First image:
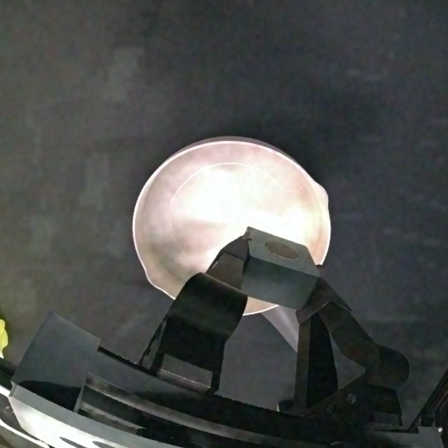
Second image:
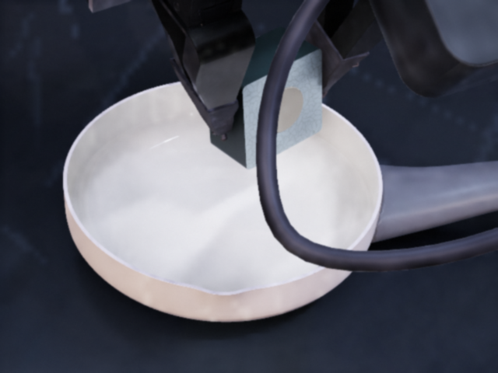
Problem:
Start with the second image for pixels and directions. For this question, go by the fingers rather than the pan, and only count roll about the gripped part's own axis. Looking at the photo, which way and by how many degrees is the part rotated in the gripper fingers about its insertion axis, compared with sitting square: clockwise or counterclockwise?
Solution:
counterclockwise, 9°
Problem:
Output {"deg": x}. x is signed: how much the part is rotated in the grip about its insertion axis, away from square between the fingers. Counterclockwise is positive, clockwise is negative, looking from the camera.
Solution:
{"deg": 9}
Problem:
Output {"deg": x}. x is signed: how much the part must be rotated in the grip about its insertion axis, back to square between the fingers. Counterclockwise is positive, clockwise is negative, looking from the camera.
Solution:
{"deg": -9}
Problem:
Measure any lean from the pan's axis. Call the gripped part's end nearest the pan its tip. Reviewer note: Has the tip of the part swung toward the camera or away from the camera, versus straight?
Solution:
The tip has swung 2° toward the camera.
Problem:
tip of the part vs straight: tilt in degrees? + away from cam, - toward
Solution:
-2°
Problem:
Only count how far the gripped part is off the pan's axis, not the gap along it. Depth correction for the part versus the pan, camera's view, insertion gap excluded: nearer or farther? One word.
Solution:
nearer
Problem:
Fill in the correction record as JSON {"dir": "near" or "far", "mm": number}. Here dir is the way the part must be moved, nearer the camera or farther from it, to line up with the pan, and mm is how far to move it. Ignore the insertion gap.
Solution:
{"dir": "near", "mm": 17.8}
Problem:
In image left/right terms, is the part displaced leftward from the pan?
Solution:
No
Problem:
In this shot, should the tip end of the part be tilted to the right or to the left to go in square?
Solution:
It should be tilted to the left.
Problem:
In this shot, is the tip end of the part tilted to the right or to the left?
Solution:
It's tilted to the right.
